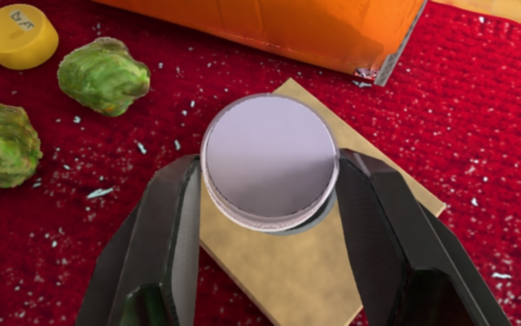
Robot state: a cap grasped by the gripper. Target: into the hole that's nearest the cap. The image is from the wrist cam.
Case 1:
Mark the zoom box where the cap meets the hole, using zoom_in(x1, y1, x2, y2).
zoom_in(130, 50, 400, 320)
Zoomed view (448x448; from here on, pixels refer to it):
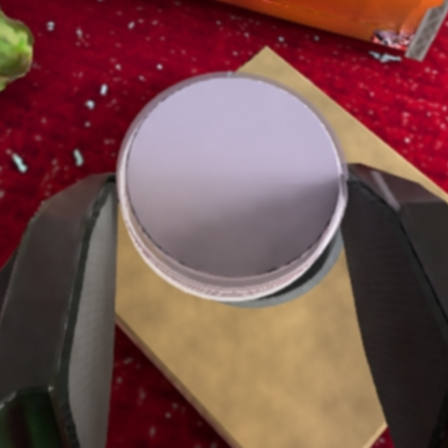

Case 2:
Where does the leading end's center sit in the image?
(228, 197)

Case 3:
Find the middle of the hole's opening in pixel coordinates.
(249, 211)

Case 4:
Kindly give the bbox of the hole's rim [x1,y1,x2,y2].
[160, 132, 338, 299]

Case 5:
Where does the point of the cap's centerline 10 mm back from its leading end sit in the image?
(232, 178)

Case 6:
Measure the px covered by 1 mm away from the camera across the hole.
4.0

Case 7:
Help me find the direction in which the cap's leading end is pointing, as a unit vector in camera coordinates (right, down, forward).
[-0.04, 0.34, 0.94]

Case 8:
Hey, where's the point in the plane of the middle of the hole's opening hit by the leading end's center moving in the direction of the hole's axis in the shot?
(223, 245)

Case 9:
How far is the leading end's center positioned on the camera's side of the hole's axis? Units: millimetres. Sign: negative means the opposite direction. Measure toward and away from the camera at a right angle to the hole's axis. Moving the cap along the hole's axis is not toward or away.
9.2

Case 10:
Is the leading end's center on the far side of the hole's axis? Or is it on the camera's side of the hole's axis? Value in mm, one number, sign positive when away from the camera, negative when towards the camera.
-9.2
